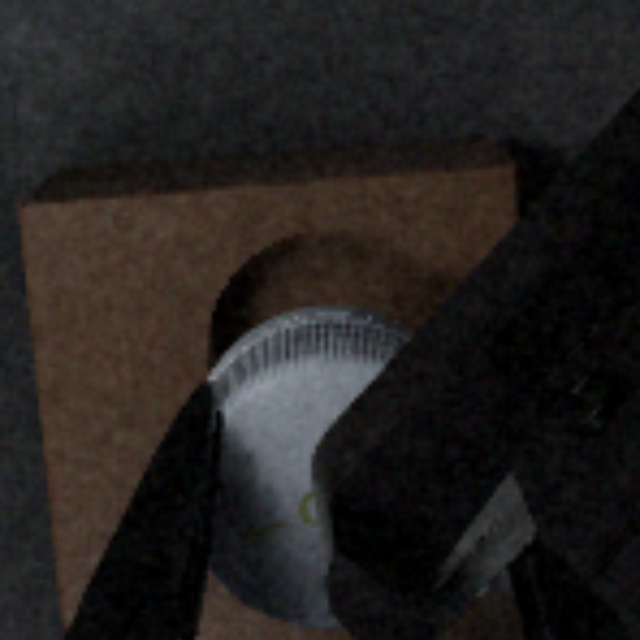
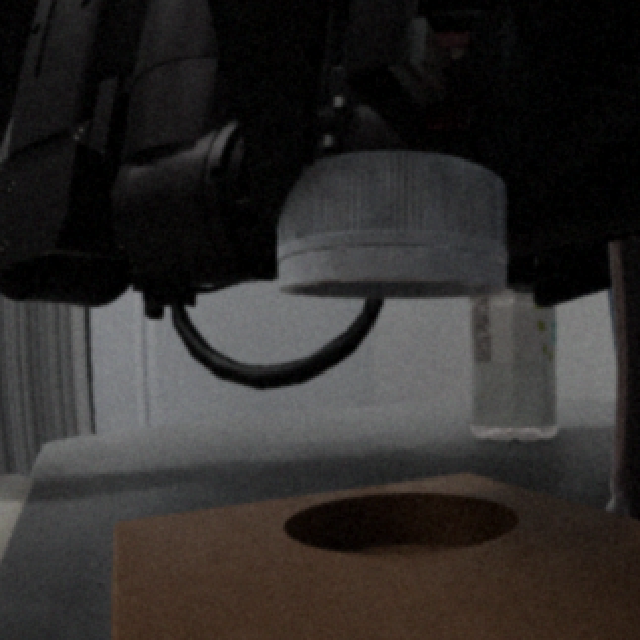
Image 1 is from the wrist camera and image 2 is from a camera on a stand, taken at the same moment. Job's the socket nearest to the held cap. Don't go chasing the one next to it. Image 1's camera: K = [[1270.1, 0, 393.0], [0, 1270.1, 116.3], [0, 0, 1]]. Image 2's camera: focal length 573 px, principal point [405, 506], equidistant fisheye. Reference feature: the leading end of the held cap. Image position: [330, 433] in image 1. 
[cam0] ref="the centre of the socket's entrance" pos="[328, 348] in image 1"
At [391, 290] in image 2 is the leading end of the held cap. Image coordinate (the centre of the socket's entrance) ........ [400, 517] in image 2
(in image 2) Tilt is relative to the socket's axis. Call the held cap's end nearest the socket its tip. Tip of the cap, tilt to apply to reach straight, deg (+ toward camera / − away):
3°
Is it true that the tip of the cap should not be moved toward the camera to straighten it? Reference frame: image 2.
No
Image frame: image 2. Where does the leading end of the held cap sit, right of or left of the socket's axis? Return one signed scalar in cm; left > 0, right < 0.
0.0
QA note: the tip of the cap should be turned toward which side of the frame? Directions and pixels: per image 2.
Right
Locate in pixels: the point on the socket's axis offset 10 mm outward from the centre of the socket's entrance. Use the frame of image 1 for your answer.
[329, 372]
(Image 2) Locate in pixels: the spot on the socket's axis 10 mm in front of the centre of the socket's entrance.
[398, 446]
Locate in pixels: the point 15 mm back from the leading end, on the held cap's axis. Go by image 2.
[392, 183]
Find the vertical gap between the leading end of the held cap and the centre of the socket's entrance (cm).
3.1 cm
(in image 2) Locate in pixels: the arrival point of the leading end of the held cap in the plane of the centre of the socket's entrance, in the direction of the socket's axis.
[399, 518]
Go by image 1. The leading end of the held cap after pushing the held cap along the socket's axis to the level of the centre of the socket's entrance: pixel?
[326, 349]
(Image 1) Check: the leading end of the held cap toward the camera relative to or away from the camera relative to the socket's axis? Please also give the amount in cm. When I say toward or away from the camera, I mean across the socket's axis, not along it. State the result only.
0.0 cm
